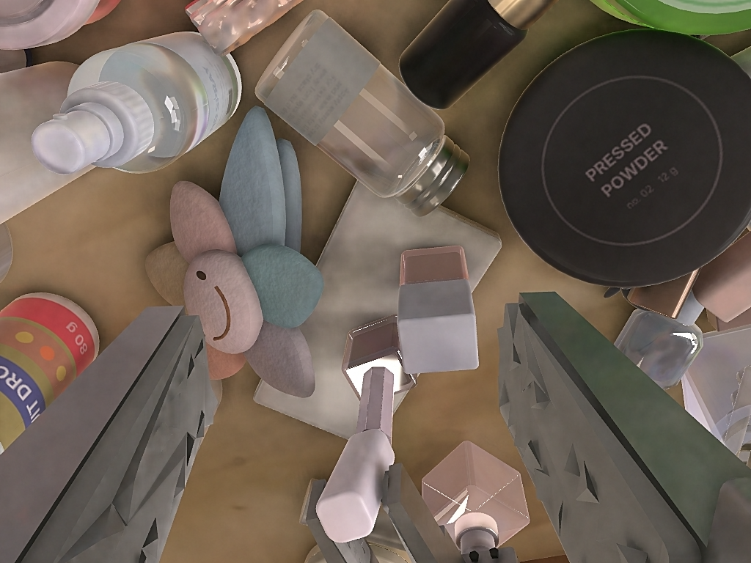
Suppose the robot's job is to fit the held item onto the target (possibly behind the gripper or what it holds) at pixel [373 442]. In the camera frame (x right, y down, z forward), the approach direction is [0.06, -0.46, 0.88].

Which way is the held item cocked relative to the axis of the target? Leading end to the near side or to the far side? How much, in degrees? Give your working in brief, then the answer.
If it were straight, the held item would be seen about 44° from end-on
It's seen about 29° from end-on
Its rear end leans 44 - 29 = 15° to the near side, so its leading end points to the far side
Answer: 15° to the far side
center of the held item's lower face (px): [371, 450]
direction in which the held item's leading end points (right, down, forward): [0.18, -0.20, 0.96]
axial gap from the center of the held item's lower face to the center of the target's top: 4.1 mm
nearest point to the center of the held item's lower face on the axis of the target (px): [372, 450]
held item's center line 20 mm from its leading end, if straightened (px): [367, 492]
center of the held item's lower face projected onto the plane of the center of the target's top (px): [371, 442]
